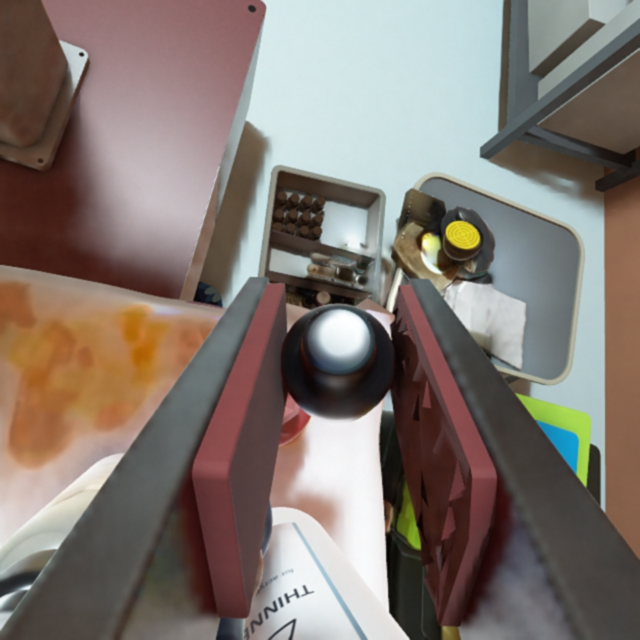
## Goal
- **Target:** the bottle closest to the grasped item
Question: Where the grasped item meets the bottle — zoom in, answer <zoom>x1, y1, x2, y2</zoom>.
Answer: <zoom>210, 230, 490, 510</zoom>
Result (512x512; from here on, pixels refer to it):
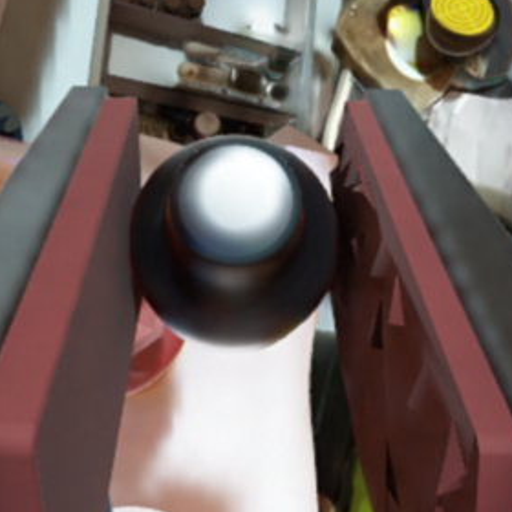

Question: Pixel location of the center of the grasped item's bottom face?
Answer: [231, 261]

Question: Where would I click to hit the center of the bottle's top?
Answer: [121, 307]

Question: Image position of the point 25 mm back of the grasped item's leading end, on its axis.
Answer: [235, 209]

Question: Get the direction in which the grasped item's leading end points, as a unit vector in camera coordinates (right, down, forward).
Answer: [0.03, 0.27, 0.96]

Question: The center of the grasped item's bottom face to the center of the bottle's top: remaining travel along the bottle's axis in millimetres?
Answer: Hard to tell from nearly end-on: roughly 31 to 44 mm. A look from the side would settle it.

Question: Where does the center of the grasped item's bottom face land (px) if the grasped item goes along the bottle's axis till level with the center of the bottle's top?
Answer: [157, 260]

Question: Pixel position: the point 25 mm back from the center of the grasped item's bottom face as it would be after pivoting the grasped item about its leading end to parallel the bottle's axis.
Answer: [337, 261]

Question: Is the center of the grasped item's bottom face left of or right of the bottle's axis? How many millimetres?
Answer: Right, 5 mm

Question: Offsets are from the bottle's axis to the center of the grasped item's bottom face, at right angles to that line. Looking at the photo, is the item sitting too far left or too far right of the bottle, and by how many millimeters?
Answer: Too far right, 5 mm

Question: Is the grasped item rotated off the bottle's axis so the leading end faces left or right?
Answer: Right

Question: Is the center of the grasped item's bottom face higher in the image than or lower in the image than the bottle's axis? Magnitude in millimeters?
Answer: Higher, 7 mm

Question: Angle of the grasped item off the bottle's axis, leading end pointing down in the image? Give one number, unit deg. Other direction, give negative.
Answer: 9
